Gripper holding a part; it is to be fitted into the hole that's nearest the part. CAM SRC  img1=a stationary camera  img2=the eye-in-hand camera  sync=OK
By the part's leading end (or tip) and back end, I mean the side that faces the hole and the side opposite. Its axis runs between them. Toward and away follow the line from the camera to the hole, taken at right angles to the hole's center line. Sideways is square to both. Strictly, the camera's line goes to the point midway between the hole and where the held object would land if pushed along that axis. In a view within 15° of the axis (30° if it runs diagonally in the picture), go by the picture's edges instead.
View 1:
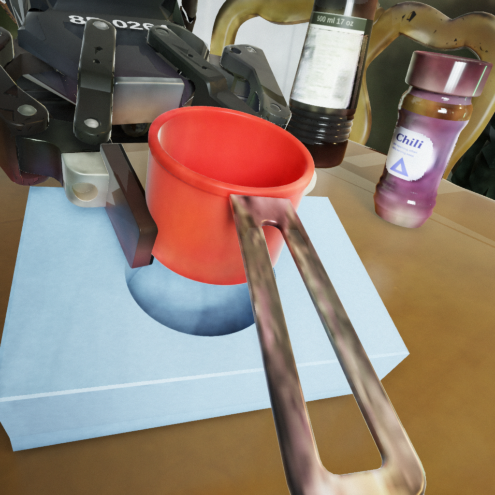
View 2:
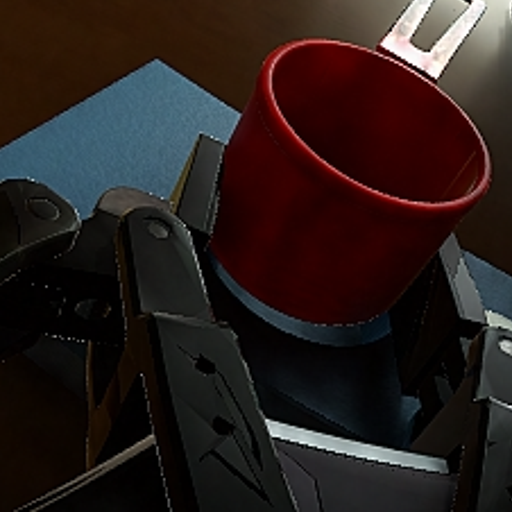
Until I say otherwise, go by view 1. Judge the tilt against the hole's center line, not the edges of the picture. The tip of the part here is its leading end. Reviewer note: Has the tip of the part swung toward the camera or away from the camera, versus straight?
The tip has swung 5.7° toward the camera.

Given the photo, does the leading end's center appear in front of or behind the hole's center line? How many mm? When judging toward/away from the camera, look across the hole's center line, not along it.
Behind, 8.0 mm

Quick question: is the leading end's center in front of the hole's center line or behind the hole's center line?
Behind
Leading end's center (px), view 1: (213, 235)
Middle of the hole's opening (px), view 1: (203, 269)
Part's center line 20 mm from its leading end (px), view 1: (224, 188)
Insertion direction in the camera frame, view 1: [-0.24, 0.67, 0.71]
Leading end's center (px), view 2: (306, 235)
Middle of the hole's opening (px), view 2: (307, 254)
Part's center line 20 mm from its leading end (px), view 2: (345, 174)
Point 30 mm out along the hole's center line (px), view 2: (370, 163)
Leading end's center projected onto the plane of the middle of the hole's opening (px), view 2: (286, 264)
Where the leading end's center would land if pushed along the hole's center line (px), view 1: (208, 253)

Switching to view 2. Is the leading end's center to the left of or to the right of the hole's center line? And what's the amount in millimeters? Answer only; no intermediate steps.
Left, 2.6 mm
